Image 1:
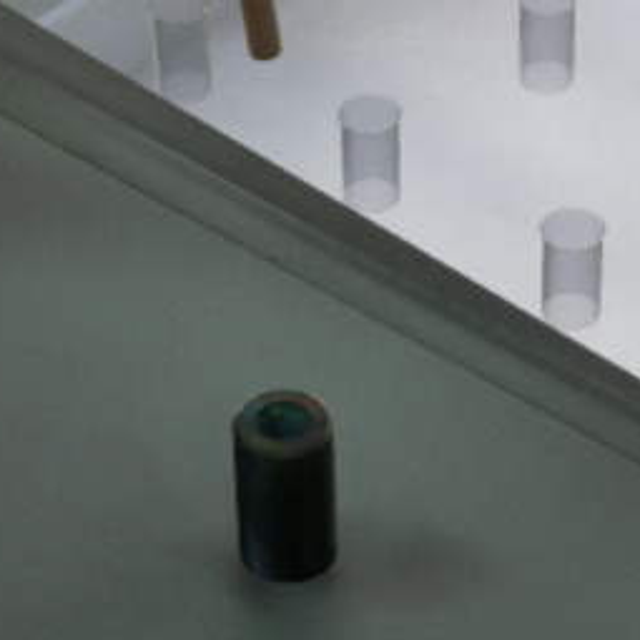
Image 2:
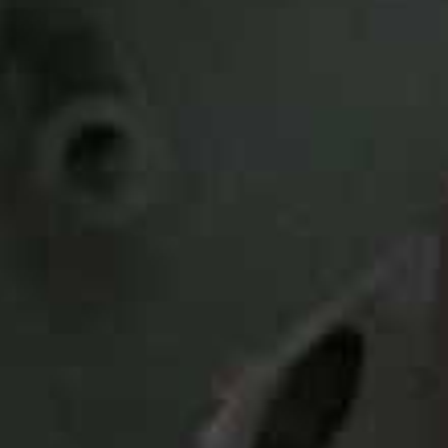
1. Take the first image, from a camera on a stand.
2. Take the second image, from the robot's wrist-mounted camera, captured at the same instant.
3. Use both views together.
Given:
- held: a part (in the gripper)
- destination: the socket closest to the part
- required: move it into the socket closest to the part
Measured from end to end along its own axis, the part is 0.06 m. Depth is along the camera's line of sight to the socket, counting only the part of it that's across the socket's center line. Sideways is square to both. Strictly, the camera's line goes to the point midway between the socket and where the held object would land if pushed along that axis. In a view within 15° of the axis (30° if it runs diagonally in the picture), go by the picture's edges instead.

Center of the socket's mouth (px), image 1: (282, 420)
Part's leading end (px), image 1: (266, 54)
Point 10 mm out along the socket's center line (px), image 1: (278, 323)
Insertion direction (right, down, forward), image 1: [-0.03, 0.72, 0.69]
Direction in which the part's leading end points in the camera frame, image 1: [0.11, 0.82, 0.56]
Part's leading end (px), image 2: (231, 373)
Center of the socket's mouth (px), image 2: (99, 159)
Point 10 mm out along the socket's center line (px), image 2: (125, 216)
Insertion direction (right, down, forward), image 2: [-0.17, -0.34, 0.92]
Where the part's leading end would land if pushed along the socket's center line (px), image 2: (125, 149)
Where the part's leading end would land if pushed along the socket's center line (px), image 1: (282, 406)
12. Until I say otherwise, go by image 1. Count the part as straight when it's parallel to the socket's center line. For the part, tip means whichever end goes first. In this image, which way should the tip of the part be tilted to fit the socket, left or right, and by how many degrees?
Left, 7 degrees
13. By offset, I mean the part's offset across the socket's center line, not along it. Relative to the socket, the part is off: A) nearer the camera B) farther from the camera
B
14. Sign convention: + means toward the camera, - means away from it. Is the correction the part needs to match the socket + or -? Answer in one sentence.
The correction is +.
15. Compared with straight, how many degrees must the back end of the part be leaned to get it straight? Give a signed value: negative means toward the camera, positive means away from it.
-10°
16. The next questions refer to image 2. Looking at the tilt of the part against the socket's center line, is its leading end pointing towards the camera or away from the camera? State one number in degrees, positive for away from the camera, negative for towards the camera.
7
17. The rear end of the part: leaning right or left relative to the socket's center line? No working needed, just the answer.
Right
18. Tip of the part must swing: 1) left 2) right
2
